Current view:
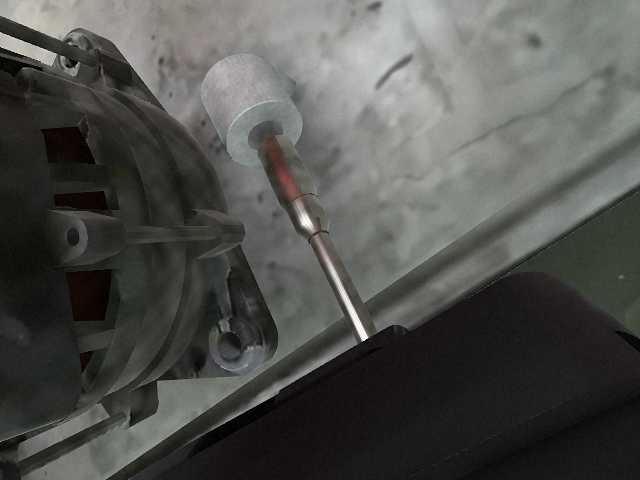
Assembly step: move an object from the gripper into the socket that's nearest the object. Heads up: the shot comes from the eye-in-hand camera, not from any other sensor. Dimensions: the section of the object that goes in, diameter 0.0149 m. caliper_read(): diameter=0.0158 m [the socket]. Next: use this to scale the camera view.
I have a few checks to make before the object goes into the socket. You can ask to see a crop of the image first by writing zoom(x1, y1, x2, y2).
zoom(190, 50, 370, 230)
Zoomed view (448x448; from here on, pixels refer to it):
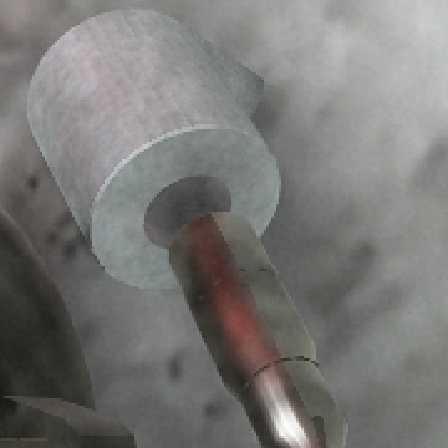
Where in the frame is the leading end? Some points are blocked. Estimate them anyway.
(210, 244)
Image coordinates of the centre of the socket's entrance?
(188, 213)
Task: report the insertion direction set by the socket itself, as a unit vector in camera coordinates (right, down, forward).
[-0.44, -0.77, 0.47]
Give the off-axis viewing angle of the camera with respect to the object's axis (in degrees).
48.5°
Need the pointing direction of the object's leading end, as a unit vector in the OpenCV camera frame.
[-0.39, -0.79, 0.47]
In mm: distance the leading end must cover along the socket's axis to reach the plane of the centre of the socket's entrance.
10.1 mm
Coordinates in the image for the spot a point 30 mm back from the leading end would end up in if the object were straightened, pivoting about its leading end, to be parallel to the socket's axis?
(289, 380)
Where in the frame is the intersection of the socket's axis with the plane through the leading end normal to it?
(211, 254)
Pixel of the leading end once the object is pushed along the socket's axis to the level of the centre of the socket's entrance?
(186, 203)
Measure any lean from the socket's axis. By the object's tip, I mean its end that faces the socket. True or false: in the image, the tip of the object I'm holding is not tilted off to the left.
True
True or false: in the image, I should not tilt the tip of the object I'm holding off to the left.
False
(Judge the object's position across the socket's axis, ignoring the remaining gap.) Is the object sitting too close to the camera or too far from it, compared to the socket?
Too close
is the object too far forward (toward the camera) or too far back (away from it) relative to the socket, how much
too far forward, 2.4 mm
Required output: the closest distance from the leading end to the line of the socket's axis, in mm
2.5 mm
